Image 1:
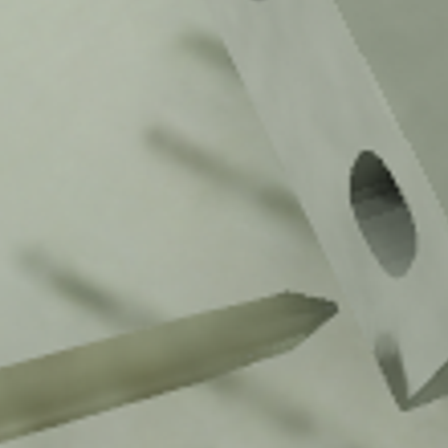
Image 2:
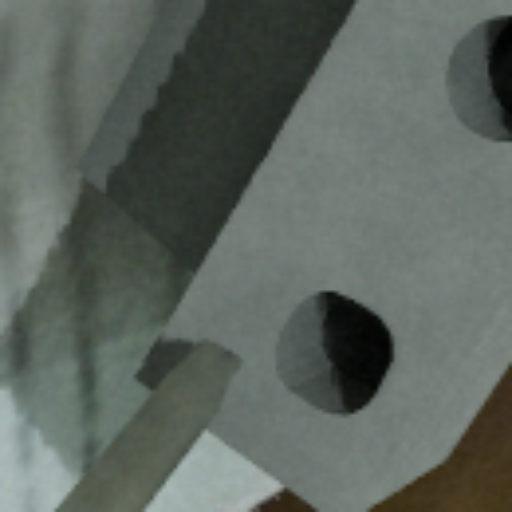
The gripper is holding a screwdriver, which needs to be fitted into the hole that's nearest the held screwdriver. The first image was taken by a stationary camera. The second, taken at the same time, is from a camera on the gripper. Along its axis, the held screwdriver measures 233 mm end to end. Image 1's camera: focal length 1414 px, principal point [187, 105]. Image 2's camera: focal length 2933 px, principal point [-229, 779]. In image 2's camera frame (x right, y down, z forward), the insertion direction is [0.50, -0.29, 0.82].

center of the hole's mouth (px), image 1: [381, 214]
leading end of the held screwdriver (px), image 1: [335, 308]
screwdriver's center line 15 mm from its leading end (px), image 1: [190, 350]
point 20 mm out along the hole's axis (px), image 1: [170, 285]
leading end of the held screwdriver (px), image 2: [225, 352]
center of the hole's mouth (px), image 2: [333, 353]
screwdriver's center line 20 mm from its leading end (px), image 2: [175, 415]
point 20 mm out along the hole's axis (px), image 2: [254, 392]
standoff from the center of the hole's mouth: 4.4 mm
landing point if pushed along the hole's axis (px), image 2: [242, 344]
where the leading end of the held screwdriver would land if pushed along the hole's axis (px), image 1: [378, 292]
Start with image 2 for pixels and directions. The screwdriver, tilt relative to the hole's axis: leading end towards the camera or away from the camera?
away
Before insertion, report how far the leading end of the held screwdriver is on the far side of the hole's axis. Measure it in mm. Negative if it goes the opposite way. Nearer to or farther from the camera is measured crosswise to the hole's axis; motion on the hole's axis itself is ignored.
7.8
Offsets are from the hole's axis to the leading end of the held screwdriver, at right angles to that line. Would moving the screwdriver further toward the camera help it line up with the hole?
Yes
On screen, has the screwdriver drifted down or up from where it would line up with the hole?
Up
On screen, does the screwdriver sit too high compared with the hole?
Yes
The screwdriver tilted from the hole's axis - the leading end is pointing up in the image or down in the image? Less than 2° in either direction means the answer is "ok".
up
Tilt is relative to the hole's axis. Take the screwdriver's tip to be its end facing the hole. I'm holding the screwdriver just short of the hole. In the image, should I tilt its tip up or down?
Down
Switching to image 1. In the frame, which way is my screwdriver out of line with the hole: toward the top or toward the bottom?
bottom
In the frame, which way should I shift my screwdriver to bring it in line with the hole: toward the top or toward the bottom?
top
